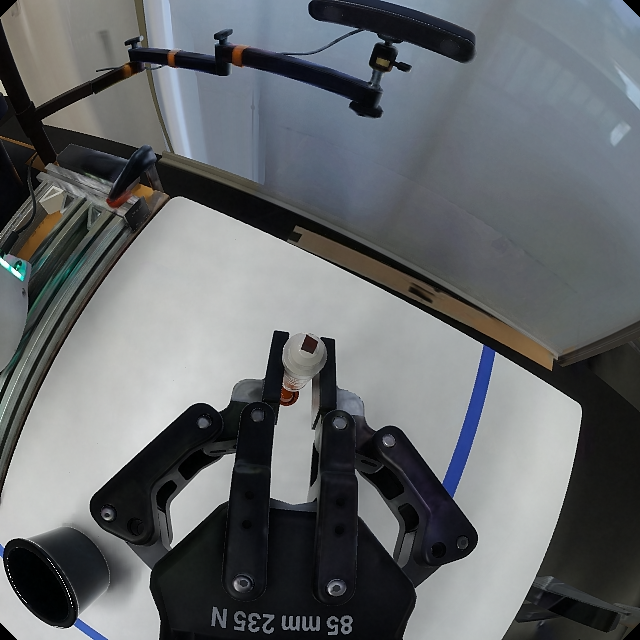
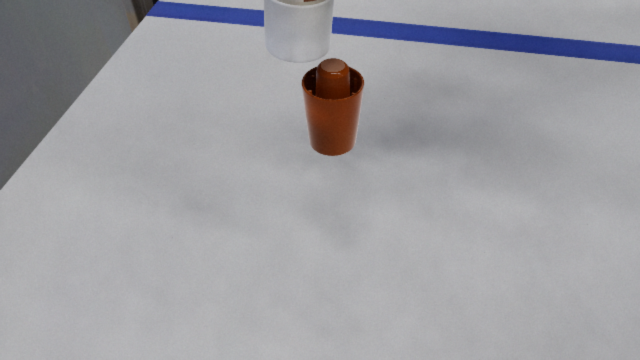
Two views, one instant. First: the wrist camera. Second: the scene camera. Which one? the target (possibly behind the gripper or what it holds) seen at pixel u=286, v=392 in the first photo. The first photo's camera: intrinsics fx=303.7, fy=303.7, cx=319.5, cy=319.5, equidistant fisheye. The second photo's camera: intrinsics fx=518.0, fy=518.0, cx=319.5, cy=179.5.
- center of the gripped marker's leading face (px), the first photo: [293, 378]
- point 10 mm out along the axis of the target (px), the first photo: [287, 390]
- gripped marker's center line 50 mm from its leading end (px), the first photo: [298, 368]
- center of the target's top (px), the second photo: [332, 65]
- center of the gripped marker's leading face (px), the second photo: [297, 44]
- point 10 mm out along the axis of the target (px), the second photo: [333, 33]
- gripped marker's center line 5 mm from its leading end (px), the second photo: [298, 28]
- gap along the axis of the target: 5.7 mm
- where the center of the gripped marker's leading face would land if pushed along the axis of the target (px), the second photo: [298, 62]
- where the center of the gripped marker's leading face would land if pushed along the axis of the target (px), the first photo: [292, 379]

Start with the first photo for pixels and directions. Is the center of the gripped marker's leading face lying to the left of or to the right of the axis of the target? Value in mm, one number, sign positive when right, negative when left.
+4.0

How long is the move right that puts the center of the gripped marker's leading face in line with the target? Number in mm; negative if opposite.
-4.0

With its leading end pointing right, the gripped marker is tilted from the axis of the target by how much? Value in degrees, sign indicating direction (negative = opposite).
+1

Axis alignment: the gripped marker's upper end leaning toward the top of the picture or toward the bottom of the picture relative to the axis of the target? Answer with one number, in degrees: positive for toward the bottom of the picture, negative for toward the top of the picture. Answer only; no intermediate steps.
+4

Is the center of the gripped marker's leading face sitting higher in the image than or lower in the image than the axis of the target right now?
higher
